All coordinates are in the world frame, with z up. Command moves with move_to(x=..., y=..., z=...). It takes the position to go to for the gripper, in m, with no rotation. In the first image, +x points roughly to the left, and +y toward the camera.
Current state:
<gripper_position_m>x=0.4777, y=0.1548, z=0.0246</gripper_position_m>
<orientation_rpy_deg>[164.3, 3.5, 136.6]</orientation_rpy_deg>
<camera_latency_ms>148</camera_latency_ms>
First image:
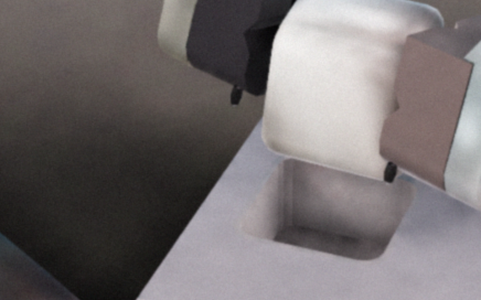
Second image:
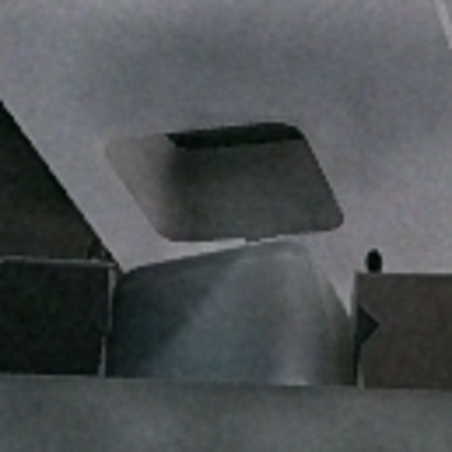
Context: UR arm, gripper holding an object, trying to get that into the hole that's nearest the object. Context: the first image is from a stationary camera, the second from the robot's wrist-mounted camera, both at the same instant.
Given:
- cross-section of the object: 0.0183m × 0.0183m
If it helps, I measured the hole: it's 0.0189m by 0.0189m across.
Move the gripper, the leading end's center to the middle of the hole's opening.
move_to(x=0.4791, y=0.1532, z=0.0138)

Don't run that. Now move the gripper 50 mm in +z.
move_to(x=0.4777, y=0.1548, z=0.0746)
